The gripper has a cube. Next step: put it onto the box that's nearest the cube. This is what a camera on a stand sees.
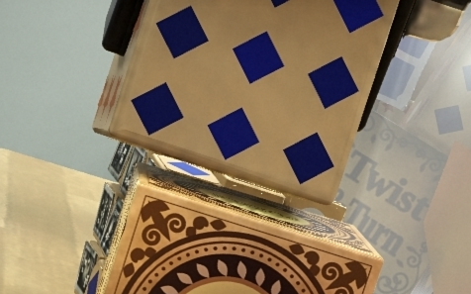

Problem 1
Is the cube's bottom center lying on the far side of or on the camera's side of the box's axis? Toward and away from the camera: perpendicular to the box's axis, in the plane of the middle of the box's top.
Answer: far side
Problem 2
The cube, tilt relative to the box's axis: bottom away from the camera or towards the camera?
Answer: towards
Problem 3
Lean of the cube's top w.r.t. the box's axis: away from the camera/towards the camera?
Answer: away
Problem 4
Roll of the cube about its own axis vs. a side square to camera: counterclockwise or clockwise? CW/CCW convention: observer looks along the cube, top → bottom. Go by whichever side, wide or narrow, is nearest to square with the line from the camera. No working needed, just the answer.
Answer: counterclockwise
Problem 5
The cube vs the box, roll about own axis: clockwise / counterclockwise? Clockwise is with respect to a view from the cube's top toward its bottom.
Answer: counterclockwise
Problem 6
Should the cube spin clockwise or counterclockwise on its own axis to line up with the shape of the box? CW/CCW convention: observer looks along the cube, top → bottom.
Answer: clockwise
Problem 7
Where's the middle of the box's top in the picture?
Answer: (254, 205)
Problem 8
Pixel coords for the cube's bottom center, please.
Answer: (205, 168)
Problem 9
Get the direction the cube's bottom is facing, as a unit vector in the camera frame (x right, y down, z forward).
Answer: [-0.31, 0.95, 0.01]
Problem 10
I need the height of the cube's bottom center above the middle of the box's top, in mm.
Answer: 3 mm
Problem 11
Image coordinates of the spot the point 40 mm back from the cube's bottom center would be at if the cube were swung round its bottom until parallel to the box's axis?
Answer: (255, 11)
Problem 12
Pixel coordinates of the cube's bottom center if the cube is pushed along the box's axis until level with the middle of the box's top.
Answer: (201, 182)
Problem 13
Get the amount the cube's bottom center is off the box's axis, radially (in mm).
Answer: 21 mm
